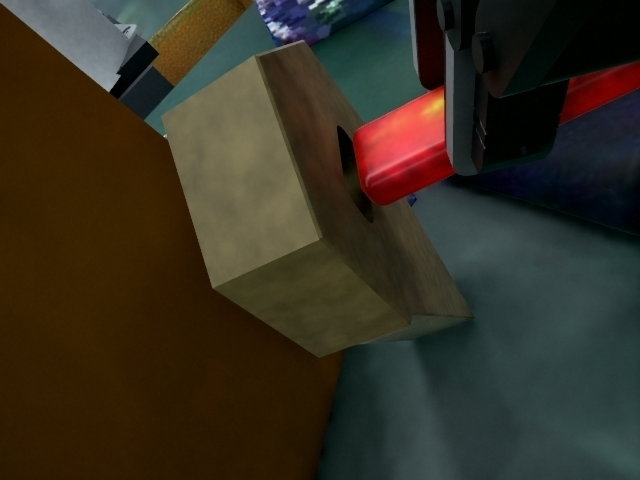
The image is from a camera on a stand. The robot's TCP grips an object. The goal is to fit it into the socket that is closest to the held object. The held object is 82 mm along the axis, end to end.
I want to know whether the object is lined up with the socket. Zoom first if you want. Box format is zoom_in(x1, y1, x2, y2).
zoom_in(280, 60, 490, 270)
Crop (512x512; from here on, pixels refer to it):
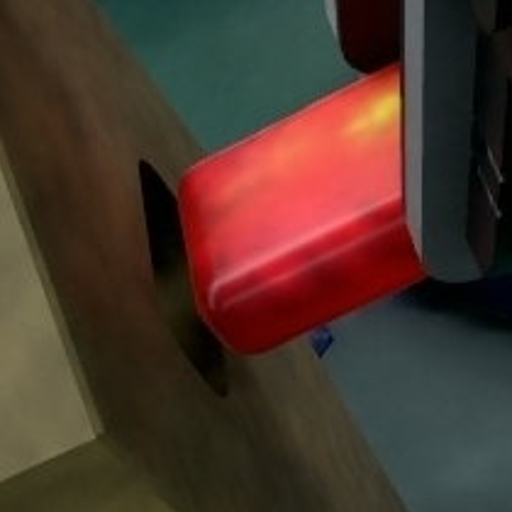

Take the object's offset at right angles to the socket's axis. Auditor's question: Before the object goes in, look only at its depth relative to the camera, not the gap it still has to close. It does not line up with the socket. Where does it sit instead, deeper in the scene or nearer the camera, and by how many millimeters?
Nearer the camera, 2.8 mm

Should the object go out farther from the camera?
Yes

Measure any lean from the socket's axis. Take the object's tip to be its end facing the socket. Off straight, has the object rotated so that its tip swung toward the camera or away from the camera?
Toward the camera
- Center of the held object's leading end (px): (195, 270)
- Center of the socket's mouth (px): (182, 274)
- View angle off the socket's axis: 74.2 deg
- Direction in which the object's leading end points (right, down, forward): [-0.86, 0.39, 0.33]
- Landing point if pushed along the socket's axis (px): (177, 279)
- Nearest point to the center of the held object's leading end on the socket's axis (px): (200, 265)
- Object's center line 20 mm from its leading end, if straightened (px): (364, 186)
